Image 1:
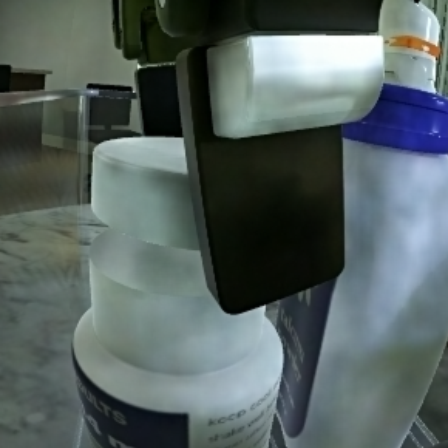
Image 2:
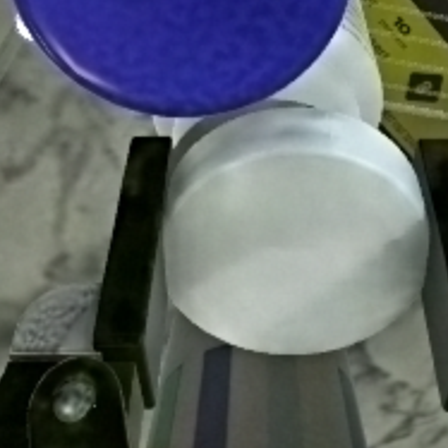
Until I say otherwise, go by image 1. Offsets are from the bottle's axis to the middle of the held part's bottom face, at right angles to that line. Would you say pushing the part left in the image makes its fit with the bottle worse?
No
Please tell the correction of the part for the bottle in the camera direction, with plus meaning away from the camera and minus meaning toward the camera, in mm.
+3.0 mm
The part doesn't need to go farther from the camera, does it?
Yes, it does.
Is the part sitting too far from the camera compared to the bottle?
No
